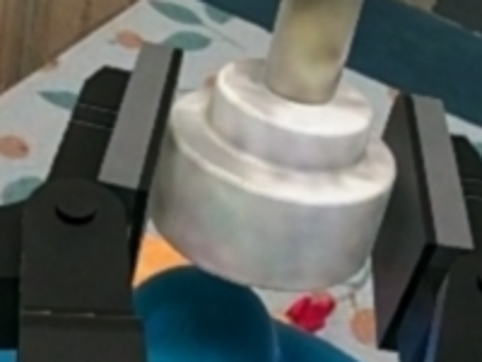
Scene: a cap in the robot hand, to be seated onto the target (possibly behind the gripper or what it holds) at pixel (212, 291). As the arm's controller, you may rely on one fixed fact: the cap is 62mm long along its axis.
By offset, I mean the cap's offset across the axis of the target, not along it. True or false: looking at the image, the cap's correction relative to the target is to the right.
False
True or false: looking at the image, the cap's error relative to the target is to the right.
True
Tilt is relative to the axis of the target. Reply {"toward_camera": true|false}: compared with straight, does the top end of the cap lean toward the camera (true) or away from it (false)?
{"toward_camera": false}
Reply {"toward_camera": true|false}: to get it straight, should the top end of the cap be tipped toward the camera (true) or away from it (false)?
{"toward_camera": true}
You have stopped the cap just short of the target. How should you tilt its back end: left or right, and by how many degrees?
Right, 3°
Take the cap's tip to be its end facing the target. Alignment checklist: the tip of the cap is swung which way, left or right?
right
